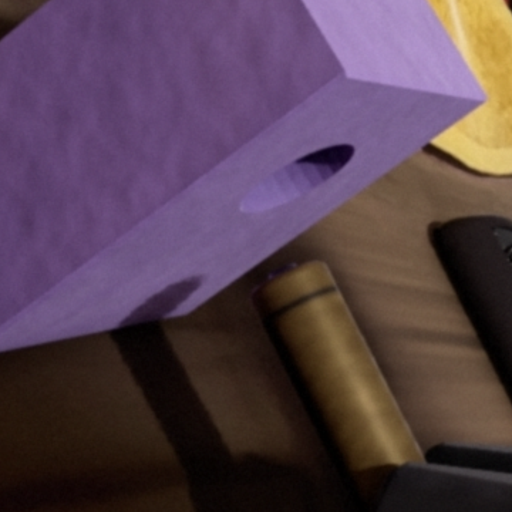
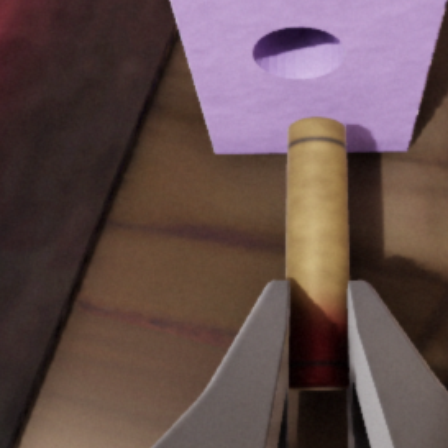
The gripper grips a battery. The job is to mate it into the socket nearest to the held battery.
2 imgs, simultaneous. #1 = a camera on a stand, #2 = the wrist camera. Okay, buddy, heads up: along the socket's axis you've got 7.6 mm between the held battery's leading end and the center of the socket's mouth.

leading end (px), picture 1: [282, 270]
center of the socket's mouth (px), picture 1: [298, 178]
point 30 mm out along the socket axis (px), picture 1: [422, 384]
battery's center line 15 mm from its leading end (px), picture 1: [334, 373]
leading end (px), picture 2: [316, 121]
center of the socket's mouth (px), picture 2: [299, 54]
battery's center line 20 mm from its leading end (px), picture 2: [317, 232]
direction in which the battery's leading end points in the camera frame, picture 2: [-0.01, -0.91, 0.40]
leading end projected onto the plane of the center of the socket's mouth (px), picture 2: [316, 84]
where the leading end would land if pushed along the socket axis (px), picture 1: [252, 220]
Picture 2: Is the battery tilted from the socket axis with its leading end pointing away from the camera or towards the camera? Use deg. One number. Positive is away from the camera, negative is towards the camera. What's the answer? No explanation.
-4
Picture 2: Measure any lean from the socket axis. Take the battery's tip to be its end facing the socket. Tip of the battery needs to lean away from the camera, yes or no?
Yes
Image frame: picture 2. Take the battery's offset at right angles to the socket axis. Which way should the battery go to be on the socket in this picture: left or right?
left
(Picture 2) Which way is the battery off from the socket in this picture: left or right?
right
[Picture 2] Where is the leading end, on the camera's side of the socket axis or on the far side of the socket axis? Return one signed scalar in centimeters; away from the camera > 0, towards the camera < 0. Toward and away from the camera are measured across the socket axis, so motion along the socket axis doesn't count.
0.98
